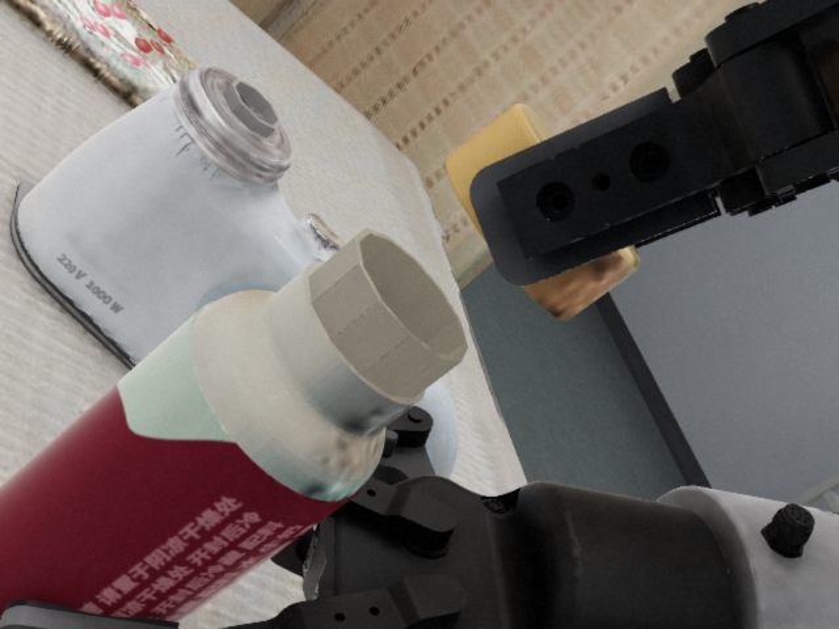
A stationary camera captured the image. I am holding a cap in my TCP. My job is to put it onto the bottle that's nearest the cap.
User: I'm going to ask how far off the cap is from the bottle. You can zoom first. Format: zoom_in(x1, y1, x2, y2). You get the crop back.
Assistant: zoom_in(170, 80, 580, 490)
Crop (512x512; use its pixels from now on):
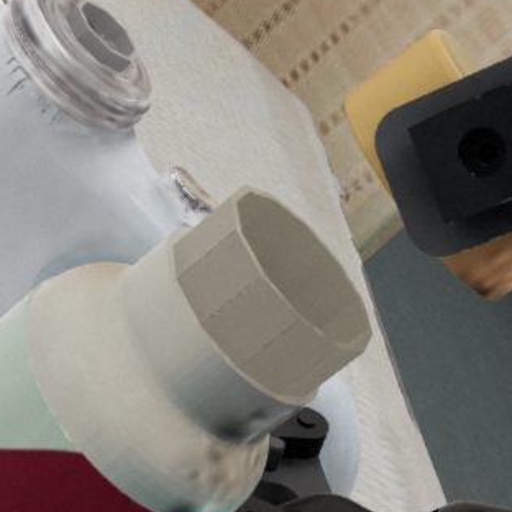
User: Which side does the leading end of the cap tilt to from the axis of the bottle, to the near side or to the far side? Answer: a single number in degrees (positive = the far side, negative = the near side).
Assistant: -3.3
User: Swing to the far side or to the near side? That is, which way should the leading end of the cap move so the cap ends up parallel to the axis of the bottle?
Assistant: far side
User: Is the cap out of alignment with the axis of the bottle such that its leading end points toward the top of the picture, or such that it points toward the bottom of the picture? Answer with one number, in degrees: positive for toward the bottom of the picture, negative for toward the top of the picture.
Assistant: -2.3
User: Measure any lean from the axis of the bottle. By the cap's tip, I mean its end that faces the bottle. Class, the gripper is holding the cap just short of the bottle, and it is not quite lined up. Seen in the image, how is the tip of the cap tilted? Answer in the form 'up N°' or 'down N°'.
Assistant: up 2.3°
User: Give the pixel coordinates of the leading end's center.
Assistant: (422,197)
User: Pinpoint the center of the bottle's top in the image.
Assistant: (304,267)
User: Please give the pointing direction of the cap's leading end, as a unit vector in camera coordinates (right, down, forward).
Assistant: [-0.77, 0.57, 0.29]
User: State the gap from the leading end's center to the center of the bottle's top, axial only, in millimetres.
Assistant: 23.4 mm
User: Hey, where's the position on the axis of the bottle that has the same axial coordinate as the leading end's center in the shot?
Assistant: (410,181)
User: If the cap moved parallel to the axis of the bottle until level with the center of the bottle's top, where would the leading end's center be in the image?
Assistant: (315,283)
